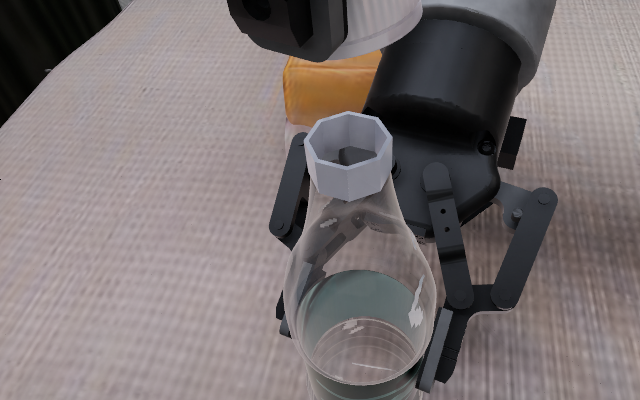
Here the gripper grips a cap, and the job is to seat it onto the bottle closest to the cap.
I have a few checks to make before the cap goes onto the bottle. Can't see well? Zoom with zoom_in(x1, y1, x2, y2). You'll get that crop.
zoom_in(240, 0, 550, 310)
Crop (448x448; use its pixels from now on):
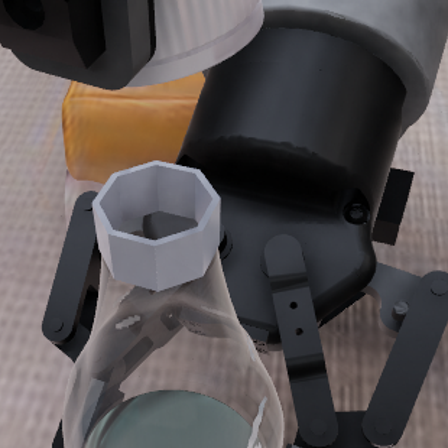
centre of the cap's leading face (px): [167, 37]
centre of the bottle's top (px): [155, 200]
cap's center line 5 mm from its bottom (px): [160, 8]
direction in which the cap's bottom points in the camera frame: [0.28, 0.71, 0.65]
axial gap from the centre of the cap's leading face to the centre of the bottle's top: 36.7 mm
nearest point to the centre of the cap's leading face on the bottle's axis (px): [145, 33]
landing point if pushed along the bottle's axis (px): [174, 205]
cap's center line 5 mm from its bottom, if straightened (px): [166, 8]
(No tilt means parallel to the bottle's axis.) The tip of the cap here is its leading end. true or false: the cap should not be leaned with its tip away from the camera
false
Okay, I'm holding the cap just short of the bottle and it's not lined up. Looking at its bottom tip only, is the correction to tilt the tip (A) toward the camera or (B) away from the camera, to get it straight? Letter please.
B
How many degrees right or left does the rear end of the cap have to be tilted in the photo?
11° right.
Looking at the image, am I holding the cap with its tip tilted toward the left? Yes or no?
No
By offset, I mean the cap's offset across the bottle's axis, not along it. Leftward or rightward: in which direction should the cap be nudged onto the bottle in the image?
Leftward
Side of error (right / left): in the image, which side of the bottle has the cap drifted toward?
Right
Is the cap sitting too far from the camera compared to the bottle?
No
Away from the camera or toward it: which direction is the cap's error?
Toward the camera.
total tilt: 12°
